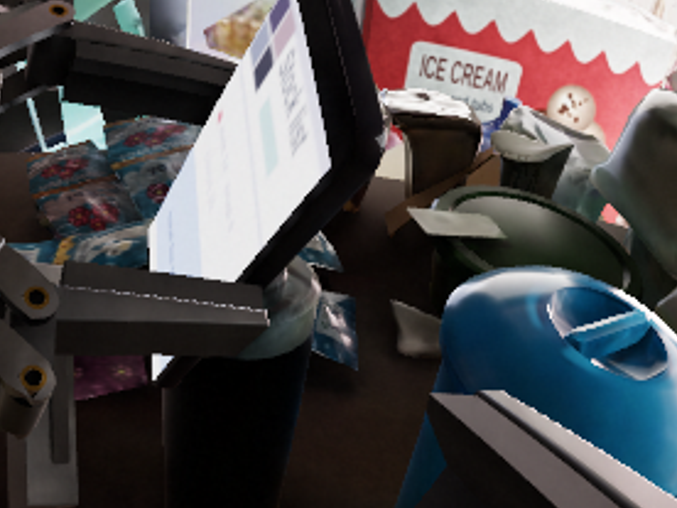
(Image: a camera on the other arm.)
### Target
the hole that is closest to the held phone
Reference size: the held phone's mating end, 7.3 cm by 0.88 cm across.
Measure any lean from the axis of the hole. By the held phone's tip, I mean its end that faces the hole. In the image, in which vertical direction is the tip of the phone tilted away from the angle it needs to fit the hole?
Down
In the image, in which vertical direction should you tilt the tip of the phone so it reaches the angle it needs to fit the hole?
Up
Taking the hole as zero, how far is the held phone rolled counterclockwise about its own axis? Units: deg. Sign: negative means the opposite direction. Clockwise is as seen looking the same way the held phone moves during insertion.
-3
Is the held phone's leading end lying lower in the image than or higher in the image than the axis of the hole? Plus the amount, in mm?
13.1 mm higher
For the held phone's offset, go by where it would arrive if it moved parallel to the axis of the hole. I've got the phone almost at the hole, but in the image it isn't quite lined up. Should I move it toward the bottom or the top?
bottom
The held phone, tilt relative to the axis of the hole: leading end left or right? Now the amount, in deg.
8° right
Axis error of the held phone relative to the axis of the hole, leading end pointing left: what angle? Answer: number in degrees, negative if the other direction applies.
-8
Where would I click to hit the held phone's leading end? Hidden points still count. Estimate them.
(157, 309)
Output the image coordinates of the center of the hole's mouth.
(58, 393)
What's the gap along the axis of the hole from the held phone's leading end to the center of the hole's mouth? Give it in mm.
Can't tell exactly from this far: probably 79 to 117 mm. A closer look would help.
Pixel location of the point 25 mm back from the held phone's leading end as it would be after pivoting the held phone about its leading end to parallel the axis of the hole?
(184, 287)
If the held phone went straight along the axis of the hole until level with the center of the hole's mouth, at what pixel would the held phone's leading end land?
(79, 371)
